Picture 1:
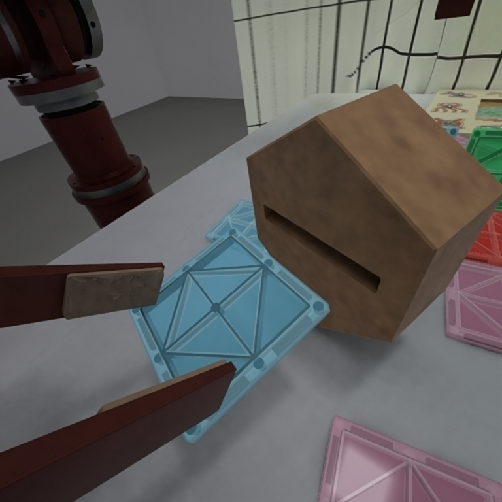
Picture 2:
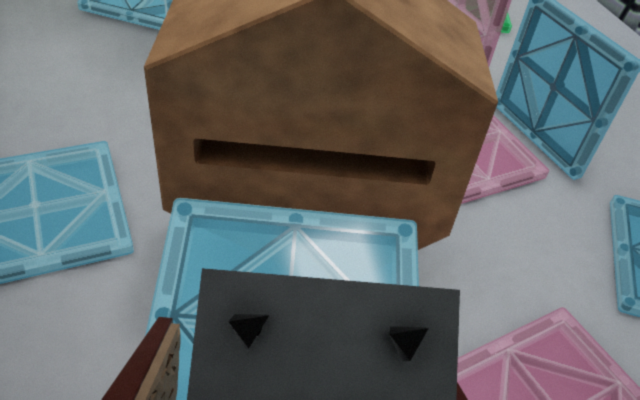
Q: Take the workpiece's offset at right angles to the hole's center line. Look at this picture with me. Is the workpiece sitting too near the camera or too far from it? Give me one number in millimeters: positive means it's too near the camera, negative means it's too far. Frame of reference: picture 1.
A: -4.9 mm
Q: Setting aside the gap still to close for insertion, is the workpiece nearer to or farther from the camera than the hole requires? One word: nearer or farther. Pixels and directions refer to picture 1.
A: farther
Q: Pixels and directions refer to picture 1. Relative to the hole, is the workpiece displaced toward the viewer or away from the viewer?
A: Away from the viewer
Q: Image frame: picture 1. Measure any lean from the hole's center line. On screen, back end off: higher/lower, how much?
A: Lower, 8.3°
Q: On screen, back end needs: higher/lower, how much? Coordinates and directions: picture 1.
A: Higher, 8.3°
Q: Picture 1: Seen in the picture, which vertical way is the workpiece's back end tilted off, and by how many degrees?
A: Down, 8.3°
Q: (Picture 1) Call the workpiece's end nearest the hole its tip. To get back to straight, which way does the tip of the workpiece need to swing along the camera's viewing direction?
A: Away from the camera
